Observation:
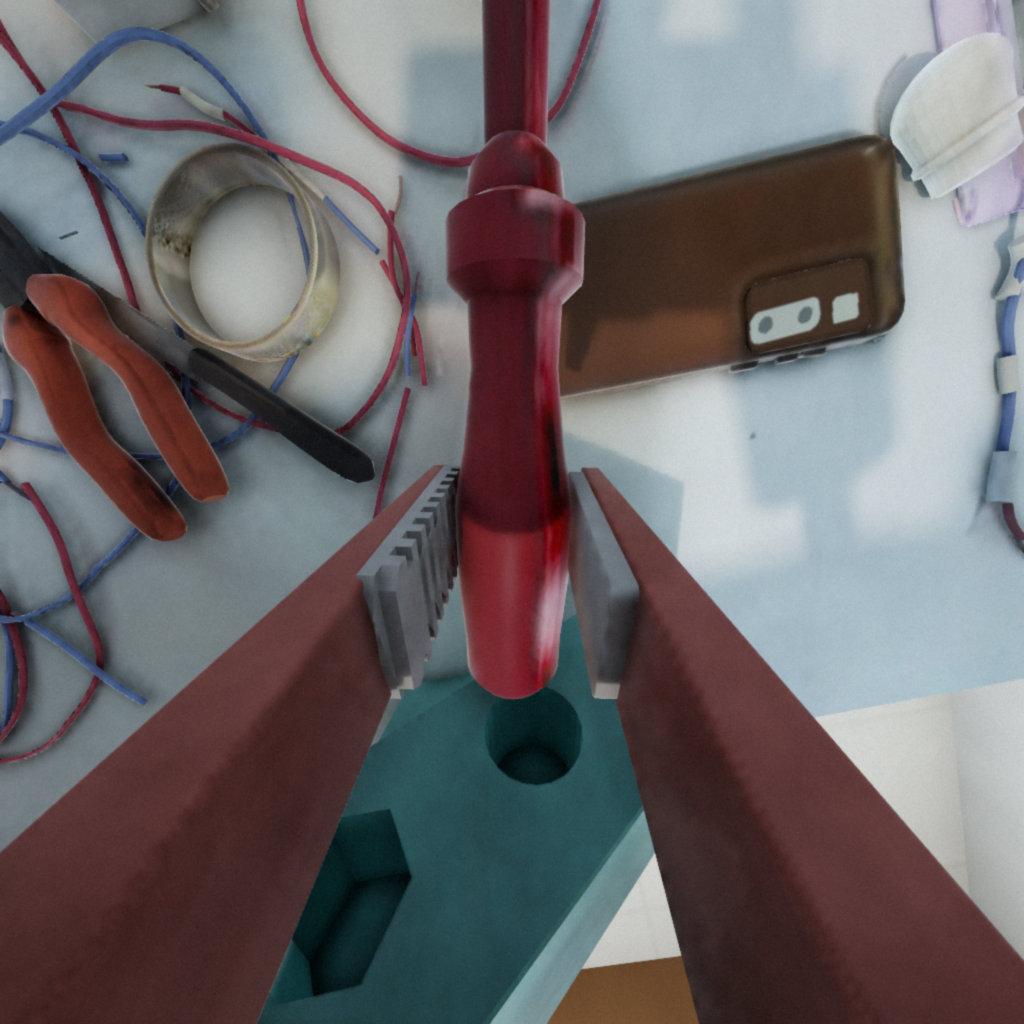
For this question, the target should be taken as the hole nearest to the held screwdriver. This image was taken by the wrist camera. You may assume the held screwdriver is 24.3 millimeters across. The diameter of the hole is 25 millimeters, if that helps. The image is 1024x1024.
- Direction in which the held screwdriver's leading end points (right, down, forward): [0.00, 0.94, 0.33]
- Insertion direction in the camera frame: [0.02, 0.92, 0.39]
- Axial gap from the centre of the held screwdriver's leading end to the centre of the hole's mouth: 14 mm
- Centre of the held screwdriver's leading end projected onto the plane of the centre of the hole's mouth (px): (513, 708)
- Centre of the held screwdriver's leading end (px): (512, 670)
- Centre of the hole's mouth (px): (533, 727)
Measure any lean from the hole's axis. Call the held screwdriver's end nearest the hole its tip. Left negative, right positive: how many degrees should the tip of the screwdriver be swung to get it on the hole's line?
2°
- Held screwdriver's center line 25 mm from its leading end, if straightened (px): (510, 591)
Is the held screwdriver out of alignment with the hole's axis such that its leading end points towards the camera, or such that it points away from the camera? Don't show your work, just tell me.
Towards
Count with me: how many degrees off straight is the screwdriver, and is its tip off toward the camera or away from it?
4 degrees, toward the camera.
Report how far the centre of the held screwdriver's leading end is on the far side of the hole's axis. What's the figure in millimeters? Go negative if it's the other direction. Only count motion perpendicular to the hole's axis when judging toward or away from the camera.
5
